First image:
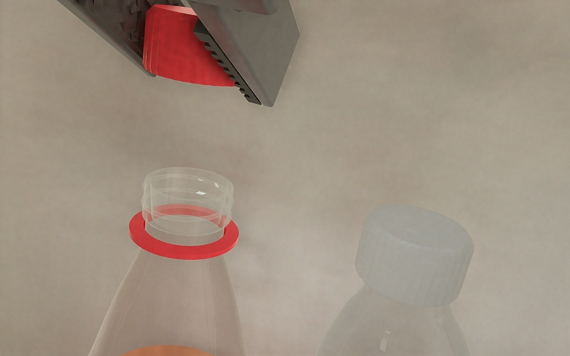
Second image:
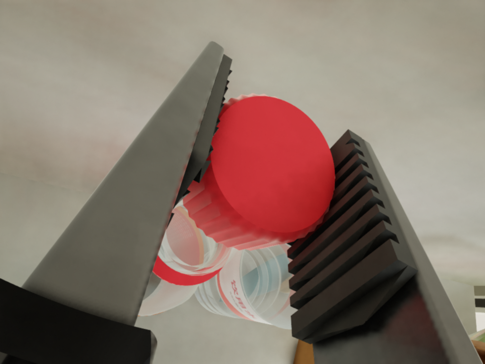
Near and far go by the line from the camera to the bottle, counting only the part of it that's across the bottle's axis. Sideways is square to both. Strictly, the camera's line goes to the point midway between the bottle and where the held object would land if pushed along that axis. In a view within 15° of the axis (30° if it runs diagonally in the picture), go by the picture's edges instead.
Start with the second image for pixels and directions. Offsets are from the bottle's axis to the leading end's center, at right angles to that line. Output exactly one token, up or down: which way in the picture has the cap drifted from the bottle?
up

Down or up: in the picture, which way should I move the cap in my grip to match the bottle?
down
